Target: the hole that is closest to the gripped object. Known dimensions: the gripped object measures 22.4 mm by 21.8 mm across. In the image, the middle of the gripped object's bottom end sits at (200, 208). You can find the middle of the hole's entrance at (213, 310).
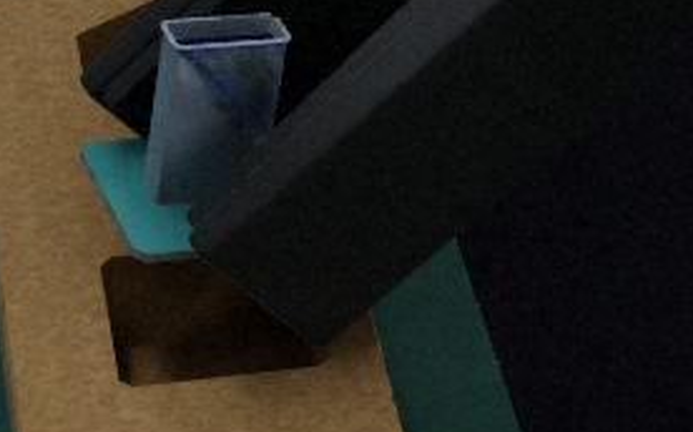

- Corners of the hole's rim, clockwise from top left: (98, 258), (302, 236), (333, 364), (120, 388)
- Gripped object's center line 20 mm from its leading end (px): (222, 55)
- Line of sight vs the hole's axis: 50.2 degrees
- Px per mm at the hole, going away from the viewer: 5.7
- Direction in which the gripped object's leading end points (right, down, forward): [-0.15, 0.80, 0.58]
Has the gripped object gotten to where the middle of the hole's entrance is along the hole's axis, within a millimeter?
No
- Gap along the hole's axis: 12.3 mm
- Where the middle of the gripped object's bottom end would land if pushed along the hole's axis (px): (204, 293)
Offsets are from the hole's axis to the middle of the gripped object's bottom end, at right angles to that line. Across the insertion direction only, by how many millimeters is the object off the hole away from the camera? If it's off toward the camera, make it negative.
+3.1 mm
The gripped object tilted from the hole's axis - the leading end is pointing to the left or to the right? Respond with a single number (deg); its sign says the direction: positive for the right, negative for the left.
-9.3
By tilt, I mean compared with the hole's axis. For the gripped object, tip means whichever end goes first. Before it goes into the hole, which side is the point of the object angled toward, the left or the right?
It's angled toward the left.
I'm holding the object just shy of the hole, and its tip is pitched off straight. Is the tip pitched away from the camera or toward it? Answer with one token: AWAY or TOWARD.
TOWARD
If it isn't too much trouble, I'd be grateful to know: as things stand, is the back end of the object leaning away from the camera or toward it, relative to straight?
Away
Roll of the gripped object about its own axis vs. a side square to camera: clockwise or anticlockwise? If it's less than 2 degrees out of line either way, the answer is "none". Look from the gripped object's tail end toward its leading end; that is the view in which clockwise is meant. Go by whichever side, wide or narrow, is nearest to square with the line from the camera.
Anticlockwise
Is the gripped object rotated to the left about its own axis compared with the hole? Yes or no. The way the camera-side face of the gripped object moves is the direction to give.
No
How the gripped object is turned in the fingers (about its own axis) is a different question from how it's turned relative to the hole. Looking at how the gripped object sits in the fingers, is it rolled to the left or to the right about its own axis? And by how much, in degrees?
Left, 5.0 degrees
